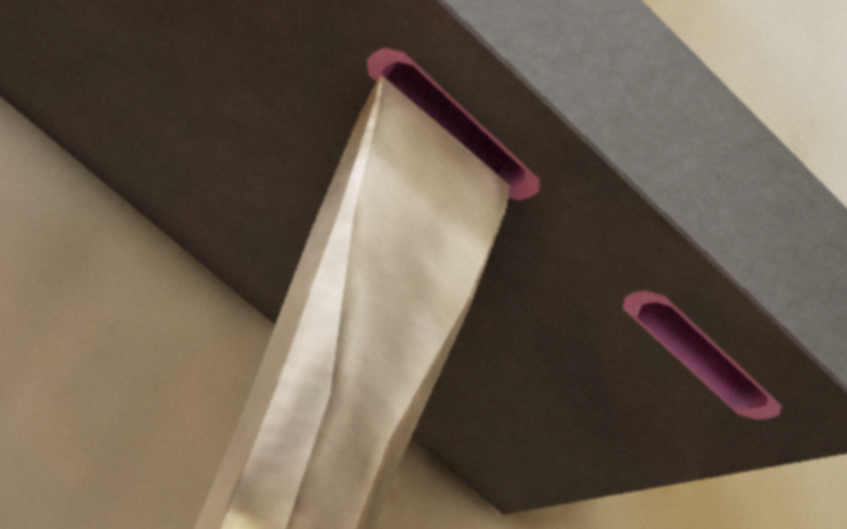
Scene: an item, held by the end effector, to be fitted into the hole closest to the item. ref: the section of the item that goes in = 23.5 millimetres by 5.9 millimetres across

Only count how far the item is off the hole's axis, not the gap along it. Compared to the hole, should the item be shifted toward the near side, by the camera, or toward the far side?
Toward the far side, 2.9 mm.
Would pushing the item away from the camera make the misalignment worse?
No
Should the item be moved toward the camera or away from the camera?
away from the camera
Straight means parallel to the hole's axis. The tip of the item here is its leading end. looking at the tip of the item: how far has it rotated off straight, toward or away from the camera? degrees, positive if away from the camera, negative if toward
+11°
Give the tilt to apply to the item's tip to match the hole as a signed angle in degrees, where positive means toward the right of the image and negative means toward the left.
+6°
